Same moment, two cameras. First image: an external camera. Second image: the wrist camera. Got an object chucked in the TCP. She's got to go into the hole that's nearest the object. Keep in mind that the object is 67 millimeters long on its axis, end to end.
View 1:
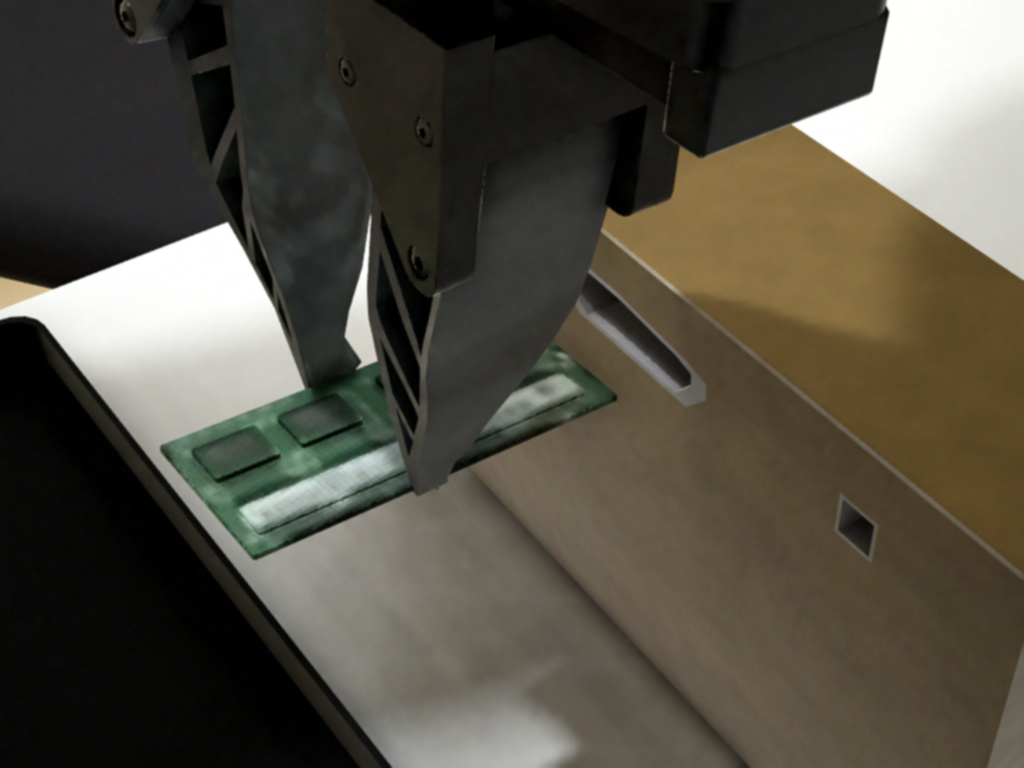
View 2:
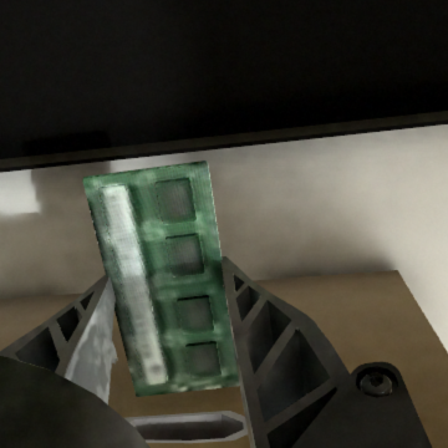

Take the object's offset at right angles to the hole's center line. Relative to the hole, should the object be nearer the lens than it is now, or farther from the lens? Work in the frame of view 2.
Nearer
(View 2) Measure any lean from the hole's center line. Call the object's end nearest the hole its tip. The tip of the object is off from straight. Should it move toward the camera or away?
toward
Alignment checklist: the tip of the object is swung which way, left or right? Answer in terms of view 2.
right
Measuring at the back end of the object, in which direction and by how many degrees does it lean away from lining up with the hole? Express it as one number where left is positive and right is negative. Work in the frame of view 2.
+4°
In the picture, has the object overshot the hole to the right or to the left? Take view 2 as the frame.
It has overshot to the right.
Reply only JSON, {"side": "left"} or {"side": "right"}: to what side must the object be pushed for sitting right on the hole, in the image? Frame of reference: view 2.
{"side": "left"}
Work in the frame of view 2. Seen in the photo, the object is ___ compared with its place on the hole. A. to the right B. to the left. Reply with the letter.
A
